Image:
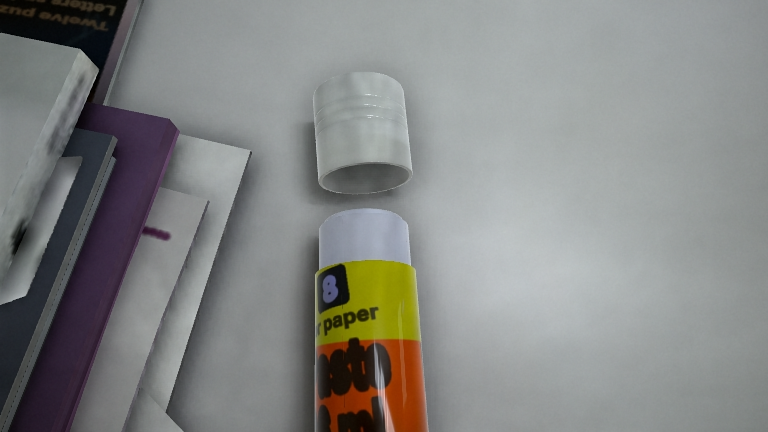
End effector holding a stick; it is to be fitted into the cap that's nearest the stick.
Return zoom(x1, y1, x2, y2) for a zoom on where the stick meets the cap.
zoom(200, 72, 560, 432)
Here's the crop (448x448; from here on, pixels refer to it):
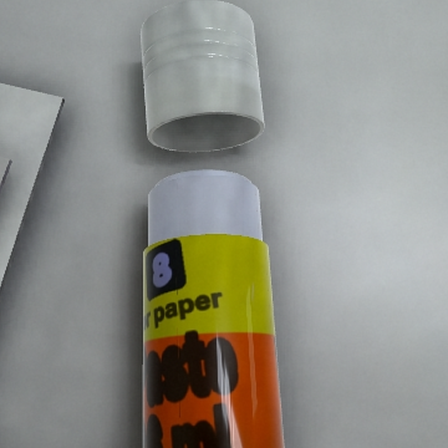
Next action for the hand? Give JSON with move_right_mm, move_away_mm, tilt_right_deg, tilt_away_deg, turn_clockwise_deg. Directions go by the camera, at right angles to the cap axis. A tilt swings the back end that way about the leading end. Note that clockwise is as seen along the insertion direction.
{"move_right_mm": 1.9, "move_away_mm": -2.0, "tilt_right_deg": 2, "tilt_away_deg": 7, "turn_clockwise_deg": 0}
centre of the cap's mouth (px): (206, 134)
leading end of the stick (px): (203, 187)
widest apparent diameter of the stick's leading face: 100 px
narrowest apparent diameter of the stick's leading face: 35 px
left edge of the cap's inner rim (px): (151, 138)
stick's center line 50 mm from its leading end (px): (212, 407)
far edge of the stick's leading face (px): (205, 203)
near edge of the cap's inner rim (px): (205, 114)
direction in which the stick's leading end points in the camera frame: [-0.05, -0.93, 0.37]
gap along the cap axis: 13.0 mm
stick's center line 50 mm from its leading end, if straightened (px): (222, 404)
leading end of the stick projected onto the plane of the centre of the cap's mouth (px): (199, 137)
